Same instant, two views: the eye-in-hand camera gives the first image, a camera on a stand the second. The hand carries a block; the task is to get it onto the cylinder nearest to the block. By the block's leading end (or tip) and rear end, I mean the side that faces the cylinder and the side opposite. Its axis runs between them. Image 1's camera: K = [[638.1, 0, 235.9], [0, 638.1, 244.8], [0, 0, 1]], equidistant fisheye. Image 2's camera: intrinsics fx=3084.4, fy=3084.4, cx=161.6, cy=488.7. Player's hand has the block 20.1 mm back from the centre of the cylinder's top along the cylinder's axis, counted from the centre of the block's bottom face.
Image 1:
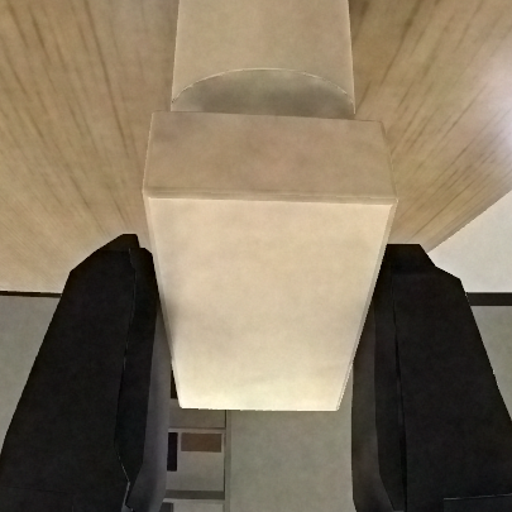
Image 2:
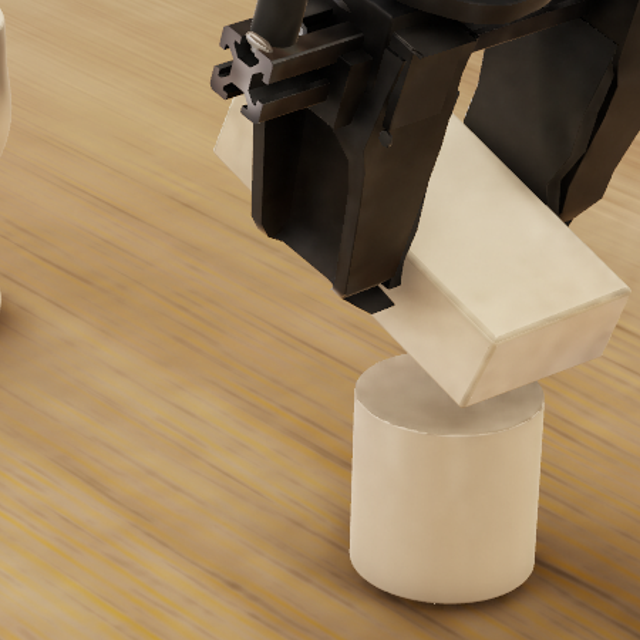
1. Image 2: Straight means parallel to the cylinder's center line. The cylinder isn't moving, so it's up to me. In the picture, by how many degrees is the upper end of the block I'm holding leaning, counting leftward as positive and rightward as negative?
-17°
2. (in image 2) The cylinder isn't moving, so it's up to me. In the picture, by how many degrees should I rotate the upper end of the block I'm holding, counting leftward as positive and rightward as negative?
17°
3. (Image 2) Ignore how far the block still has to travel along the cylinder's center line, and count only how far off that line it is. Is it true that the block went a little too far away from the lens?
Yes
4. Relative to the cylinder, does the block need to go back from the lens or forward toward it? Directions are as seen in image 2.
Forward toward the lens, 6.6 mm.
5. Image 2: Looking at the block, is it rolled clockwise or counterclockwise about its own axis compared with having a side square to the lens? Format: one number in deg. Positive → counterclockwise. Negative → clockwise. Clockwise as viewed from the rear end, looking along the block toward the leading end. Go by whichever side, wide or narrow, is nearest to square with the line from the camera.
-33
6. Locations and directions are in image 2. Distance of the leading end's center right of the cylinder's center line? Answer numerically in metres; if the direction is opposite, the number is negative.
-0.0077
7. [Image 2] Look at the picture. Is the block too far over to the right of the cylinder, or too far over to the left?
left
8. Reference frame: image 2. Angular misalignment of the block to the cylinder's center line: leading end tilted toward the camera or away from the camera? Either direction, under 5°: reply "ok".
away
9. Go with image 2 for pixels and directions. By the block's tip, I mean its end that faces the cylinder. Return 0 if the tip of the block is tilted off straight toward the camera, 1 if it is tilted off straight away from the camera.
1
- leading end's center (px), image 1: (264, 255)
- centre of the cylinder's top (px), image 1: (262, 116)
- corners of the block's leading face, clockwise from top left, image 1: (152, 110), (386, 115), (334, 348), (185, 344)
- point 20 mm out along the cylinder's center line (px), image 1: (262, 239)
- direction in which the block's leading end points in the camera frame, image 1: [0.03, -0.79, 0.62]
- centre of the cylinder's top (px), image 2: (449, 391)
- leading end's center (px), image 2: (405, 253)
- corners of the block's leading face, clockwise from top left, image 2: (211, 152), (350, 106), (602, 356), (464, 414)
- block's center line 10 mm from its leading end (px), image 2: (426, 205)
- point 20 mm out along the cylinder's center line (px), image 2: (454, 273)
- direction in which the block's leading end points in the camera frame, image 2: [-0.26, 0.67, 0.69]
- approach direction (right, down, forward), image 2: [0.01, 0.88, 0.47]
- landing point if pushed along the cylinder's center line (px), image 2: (401, 370)
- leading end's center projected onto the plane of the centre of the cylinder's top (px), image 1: (264, 142)
